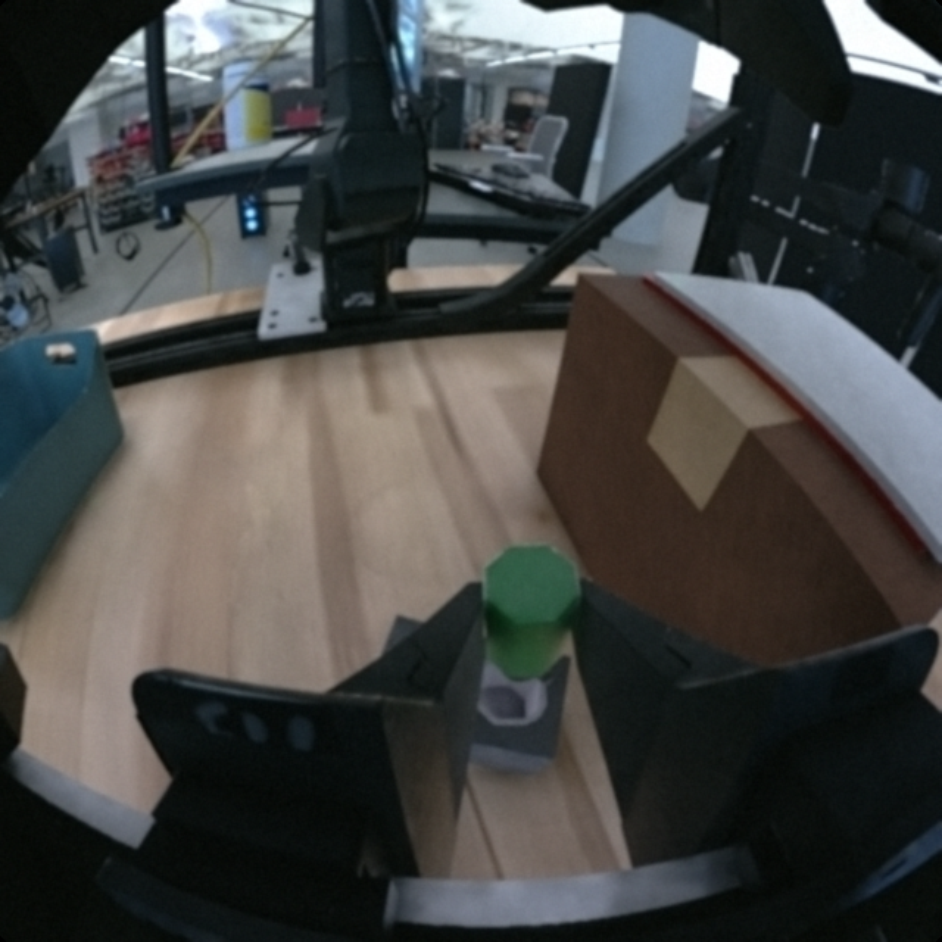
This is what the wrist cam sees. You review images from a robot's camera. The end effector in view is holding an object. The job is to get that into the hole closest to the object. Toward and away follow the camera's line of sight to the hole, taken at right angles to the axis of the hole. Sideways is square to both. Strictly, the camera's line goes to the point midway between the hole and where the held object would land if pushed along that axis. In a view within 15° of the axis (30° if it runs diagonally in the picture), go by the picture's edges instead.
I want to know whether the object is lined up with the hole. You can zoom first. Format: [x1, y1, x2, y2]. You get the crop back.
[430, 510, 630, 710]
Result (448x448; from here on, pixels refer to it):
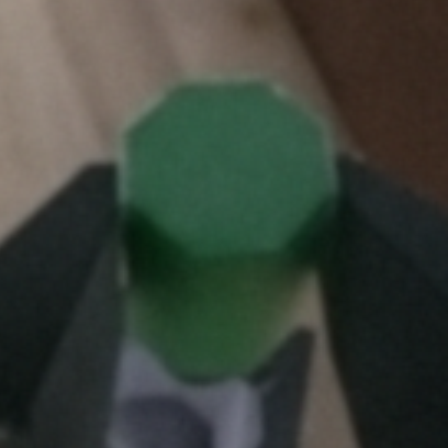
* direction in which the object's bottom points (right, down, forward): [0.04, 0.71, 0.70]
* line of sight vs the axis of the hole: 19.6°
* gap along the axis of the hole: 22.3 mm
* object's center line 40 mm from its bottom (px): (223,195)
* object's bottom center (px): (203,343)
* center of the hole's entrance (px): (178,404)
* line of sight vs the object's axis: 21.6°
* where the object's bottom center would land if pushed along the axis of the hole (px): (180,395)
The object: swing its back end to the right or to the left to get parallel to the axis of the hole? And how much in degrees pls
right, 5.8°
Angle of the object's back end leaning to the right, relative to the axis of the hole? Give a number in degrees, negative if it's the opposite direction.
-5.8
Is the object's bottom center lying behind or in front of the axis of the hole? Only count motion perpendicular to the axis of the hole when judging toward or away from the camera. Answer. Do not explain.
behind
